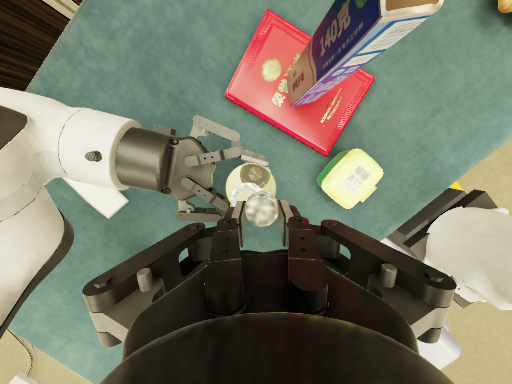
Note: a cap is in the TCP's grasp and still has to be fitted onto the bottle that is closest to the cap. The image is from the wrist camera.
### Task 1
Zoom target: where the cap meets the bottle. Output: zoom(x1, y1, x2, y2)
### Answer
zoom(200, 160, 310, 270)
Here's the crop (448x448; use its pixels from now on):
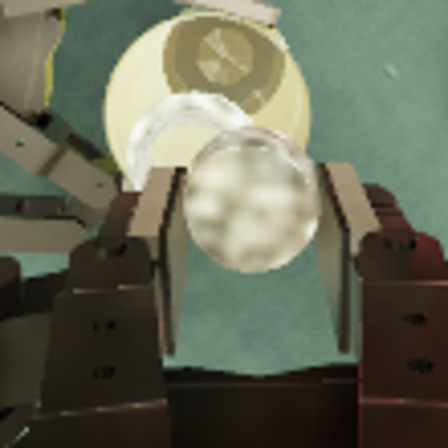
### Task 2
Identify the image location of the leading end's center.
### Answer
(251, 191)
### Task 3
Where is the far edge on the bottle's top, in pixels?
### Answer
(185, 224)
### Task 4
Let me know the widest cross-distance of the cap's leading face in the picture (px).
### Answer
133
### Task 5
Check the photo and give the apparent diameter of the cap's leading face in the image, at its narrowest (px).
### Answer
128
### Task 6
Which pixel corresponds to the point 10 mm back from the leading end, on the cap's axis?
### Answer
(251, 204)
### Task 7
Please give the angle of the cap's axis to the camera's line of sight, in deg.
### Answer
15
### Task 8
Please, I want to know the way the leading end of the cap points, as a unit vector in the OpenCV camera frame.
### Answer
[0.02, -0.19, 0.98]
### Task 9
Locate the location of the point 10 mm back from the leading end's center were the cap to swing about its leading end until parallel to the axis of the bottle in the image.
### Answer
(251, 206)
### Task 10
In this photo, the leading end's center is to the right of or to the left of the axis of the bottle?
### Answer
Right
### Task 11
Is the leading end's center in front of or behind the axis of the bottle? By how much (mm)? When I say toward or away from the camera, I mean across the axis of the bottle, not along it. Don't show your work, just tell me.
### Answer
0 mm
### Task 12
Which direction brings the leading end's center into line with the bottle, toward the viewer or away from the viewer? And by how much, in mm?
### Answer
0 mm
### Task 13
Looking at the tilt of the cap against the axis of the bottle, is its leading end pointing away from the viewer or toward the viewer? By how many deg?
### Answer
2° away
